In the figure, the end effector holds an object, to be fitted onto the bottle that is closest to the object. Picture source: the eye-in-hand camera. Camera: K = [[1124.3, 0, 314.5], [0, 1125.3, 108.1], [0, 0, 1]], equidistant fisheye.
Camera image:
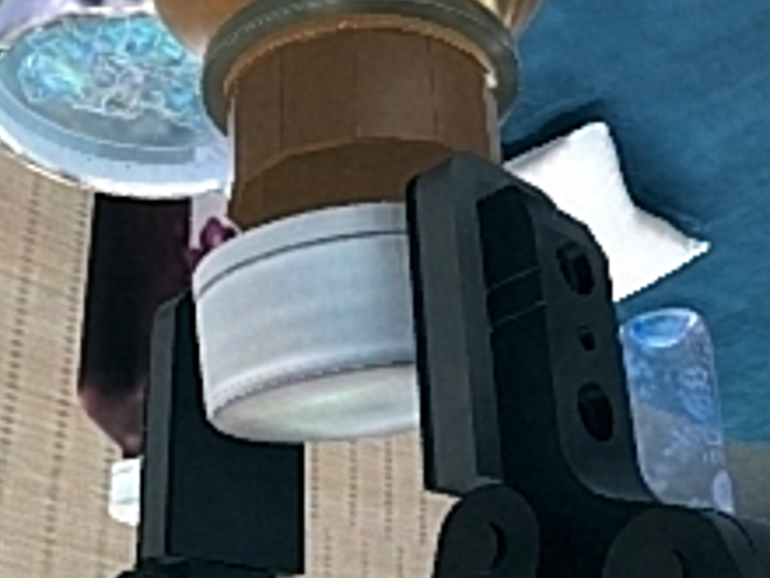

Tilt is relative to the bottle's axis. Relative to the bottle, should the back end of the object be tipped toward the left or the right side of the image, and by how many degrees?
Toward the left side, 6 degrees
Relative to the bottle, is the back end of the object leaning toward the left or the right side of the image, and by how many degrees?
Toward the right side, 6 degrees
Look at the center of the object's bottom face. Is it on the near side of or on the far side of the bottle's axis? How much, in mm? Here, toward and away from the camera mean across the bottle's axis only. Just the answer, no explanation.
Far side, 7 mm
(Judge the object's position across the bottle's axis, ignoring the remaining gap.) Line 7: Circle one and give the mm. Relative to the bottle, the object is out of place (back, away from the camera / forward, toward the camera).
Back, away from the camera, 7 mm
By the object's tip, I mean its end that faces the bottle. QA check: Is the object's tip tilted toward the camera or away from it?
The tip is tilted 5° toward the camera.
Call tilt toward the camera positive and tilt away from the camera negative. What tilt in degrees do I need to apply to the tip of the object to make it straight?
-5°
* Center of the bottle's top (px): (366, 208)
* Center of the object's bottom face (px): (352, 266)
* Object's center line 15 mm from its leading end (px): (367, 379)
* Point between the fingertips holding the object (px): (347, 293)
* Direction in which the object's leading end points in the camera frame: [-0.11, -0.88, 0.47]
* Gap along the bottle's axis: 5 mm
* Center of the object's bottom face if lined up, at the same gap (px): (367, 241)
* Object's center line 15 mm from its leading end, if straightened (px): (355, 377)
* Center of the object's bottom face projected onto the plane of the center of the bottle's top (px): (351, 235)
